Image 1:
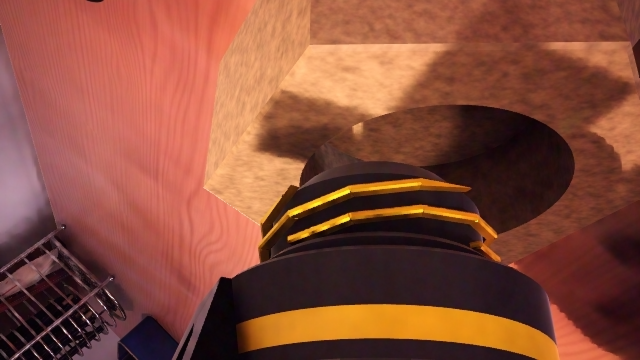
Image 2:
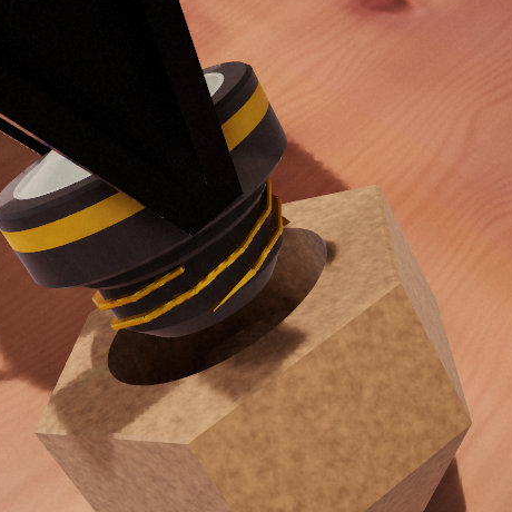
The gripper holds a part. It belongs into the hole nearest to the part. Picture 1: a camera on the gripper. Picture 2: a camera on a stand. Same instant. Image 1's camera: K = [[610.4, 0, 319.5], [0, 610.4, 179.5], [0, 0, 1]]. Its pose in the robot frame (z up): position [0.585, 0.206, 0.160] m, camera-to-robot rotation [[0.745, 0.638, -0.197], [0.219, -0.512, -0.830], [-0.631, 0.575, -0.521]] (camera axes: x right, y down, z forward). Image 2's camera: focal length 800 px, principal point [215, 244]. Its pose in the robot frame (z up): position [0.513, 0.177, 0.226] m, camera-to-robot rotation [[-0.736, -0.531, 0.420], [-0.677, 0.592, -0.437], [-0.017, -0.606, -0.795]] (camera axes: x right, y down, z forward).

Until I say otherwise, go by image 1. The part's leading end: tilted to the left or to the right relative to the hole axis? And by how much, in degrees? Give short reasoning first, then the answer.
Leading end at [374, 202]
20 mm back along its center line: [377, 311]
If it were straight, that would be at [379, 311]
The difference has a component of 2.3 px to the left
At about 6.27 px/mm, that's 2.3 / 6.27 = 0.4 mm
Its back end leans asin(0.4 / 20) = 1° that way, so its leading end points to the right
=> 1° right
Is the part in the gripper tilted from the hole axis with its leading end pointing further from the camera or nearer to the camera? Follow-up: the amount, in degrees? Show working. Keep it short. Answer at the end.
Leading end at [374, 202]
20 mm back along its center line: [377, 311]
If it were straight, that would be at [379, 311]
The difference has a component of 0.5 px further from the camera
At about 2.19 px/mm, that's 0.5 / 2.19 = 0.2 mm
Its back end leans asin(0.2 / 20) = 1° that way, so its leading end points nearer to the camera
=> 1° nearer
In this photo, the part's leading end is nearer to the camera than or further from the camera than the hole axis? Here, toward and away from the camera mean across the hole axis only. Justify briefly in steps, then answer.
Image 1: leading end at [374, 202], hole at [432, 188]
Image 2: leading end at [210, 292], hole at [214, 300]
Let g be the gap along the axis, d the offset away from image 1's camera, and s the offset to the right in image 1
s ≈ -10.9 mm
In image 1 it looks 1.3 mm out along the axis: 0.86 g + 0.51 d + 0.03 s = 1.3
In image 2 it looks 0.3 mm across the axis (right is positive): 0.68 d - 0.73 s = 0.3
Solving: g = 8.6 mm, d = -11.3 mm
=> nearer
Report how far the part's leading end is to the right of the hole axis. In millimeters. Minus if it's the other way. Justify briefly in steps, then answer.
Leading end at [374, 202], hole at [432, 188]
Gap along the axis ≈ 8.5 mm
Pushed straight in, it lands at [372, 161]
Its miss has a component of 57.7 px to the left
Scale that way ≈ 5.29 px/mm
Offset = 57.7 / 5.29 = 10.9 mm
=> -10.9
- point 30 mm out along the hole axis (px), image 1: [448, 339]
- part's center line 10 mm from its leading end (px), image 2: [185, 249]
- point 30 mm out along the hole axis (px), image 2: [141, 182]
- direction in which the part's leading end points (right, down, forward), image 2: [0.46, 0.82, 0.35]
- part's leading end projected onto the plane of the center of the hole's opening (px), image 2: [232, 326]
